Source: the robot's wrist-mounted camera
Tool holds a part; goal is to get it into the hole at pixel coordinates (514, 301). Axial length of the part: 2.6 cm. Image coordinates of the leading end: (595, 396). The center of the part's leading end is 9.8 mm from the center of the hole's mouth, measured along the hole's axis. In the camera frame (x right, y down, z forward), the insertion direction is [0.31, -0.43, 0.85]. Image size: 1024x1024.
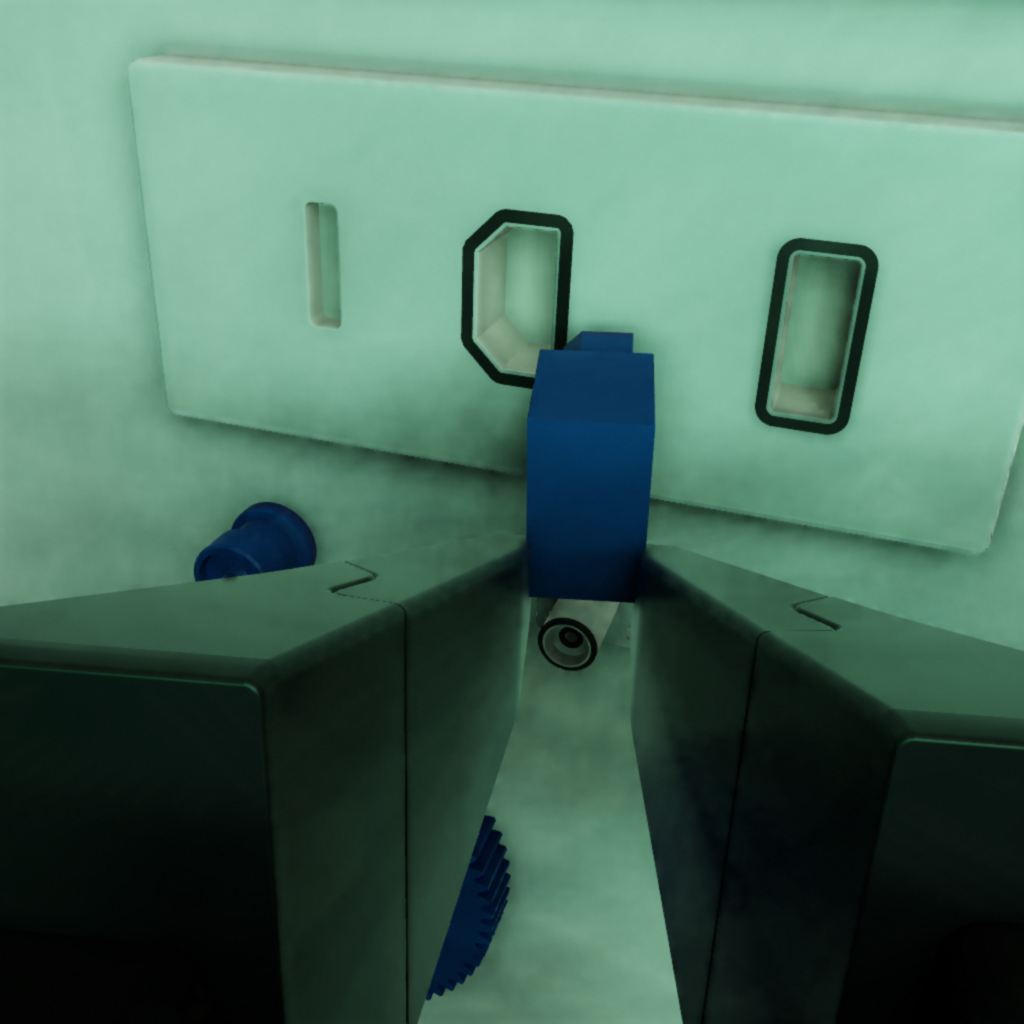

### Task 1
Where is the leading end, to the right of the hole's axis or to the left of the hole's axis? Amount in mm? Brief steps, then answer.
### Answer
Leading end at (595, 396), hole at (514, 301)
Gap along the axis ≈ 9.8 mm
Pushed straight in, it lands at (615, 369)
Its miss has a component of 102.4 px right
Scale that way ≈ 7.63 px/mm
Offset = 102.4 / 7.63 = 13.4 mm
Answer: Right, 13.4 mm

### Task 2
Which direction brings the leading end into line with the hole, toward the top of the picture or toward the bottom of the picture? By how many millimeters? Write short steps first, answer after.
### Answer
Leading end at (595, 396), hole at (514, 301)
Gap along the axis ≈ 9.8 mm
Pushed straight in, it lands at (615, 369)
Its miss has a component of 58.3 px toward the bottom of the picture
Scale that way ≈ 7.6 px/mm
Offset = 58.3 / 7.6 = 7.7 mm
Answer: Up, 7.7 mm

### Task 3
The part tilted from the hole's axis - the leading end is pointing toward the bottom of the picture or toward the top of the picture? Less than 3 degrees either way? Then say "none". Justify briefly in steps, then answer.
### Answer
Leading end at (595, 396)
20 mm back along its center line: (589, 483)
If it were straight, that would be at (548, 461)
The difference has a component of 18.6 px toward the bottom of the picture
At about 8.74 px/mm, that's 18.6 / 8.74 = 2.1 mm
Its tail end leans asin(2.1 / 20) = 6° that way, so its leading end points toward the top of the picture
Answer: Up

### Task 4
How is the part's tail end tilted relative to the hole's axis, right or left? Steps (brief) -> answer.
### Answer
Leading end at (595, 396)
20 mm back along its center line: (589, 483)
If it were straight, that would be at (548, 461)
The difference has a component of 40.6 px right
At about 9.36 px/mm, that's 40.6 / 9.36 = 4.3 mm
Its tail end leans asin(4.3 / 20) = 12° that way, so its leading end points left
Answer: Right

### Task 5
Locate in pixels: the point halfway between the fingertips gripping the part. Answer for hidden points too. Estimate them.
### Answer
(595, 573)

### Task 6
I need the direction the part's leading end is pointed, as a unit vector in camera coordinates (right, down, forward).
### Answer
[0.10, -0.54, 0.83]

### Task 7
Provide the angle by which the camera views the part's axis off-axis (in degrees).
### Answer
27 degrees
